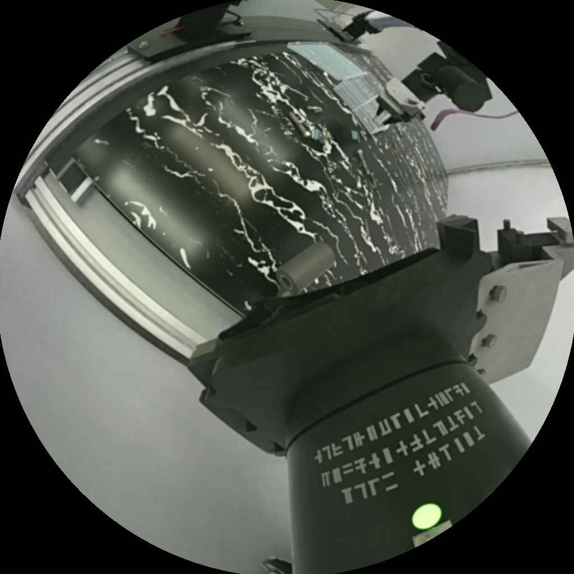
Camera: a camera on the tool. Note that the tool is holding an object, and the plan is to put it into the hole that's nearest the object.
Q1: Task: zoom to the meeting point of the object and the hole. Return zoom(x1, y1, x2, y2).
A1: zoom(240, 230, 340, 330)
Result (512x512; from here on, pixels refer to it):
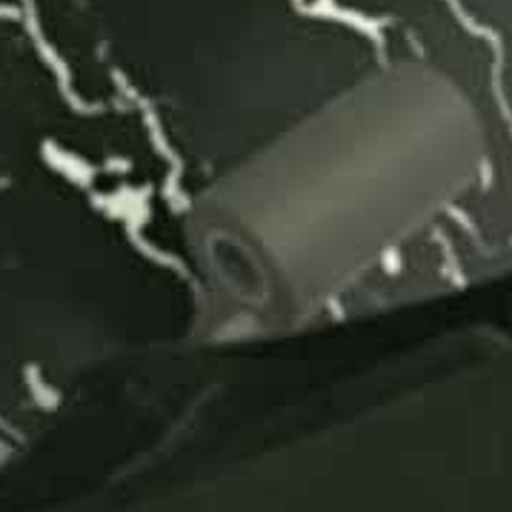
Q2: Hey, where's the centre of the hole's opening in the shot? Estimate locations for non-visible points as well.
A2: (237, 268)
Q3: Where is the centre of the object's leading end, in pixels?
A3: (254, 325)
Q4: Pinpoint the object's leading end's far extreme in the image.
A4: (248, 329)
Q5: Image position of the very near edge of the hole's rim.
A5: (249, 257)
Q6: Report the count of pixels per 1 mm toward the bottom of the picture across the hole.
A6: 6.5
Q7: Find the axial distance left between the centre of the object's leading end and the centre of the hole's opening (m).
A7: 0.004 m
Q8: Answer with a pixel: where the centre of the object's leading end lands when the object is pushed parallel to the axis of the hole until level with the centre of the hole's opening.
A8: (275, 308)
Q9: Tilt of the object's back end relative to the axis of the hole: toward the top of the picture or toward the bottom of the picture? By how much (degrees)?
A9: down, 1 degree
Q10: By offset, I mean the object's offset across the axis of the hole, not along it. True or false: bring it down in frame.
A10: False
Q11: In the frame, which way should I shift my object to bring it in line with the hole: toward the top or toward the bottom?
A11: top
